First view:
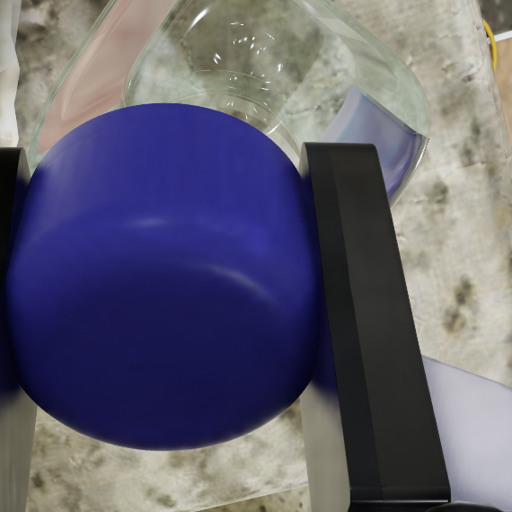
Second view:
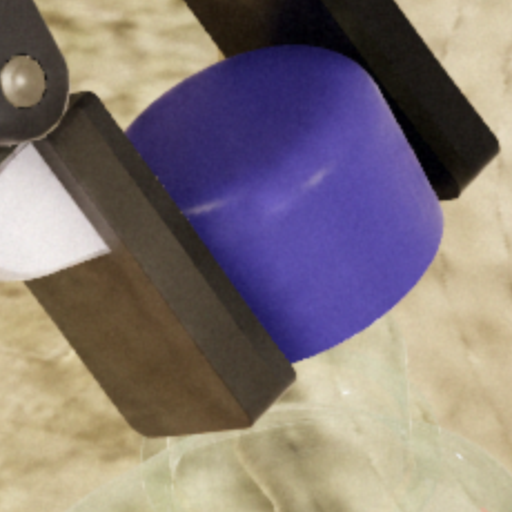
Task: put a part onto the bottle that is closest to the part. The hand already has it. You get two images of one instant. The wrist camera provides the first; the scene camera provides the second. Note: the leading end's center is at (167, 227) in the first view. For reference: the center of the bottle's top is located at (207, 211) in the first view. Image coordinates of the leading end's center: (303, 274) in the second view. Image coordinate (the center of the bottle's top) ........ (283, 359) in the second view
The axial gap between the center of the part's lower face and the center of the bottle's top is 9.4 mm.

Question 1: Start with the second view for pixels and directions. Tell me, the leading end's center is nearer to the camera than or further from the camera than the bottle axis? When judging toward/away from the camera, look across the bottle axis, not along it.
Further

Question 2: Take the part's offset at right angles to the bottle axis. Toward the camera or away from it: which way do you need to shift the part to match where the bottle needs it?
Toward

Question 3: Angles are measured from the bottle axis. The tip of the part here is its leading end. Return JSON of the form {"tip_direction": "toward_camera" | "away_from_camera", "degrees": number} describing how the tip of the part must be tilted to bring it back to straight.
{"tip_direction": "away_from_camera", "degrees": 11.2}

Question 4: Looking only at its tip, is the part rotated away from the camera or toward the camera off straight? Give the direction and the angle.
Toward the camera, 11.2°

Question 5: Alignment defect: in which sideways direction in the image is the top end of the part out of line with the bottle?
Left

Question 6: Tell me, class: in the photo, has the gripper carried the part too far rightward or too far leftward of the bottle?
It has carried it too far rightward.
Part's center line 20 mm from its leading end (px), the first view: (163, 364)
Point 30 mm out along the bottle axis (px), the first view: (184, 299)
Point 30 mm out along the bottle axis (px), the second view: (265, 146)
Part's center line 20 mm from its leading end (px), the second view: (223, 123)
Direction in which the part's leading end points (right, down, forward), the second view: [0.42, 0.75, 0.51]
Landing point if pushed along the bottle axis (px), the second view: (309, 339)
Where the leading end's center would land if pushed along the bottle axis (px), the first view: (176, 206)

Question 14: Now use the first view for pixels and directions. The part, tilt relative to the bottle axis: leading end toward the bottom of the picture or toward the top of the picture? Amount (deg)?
Up, 22.1 degrees

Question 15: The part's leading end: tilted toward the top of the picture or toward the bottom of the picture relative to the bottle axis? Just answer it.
Up
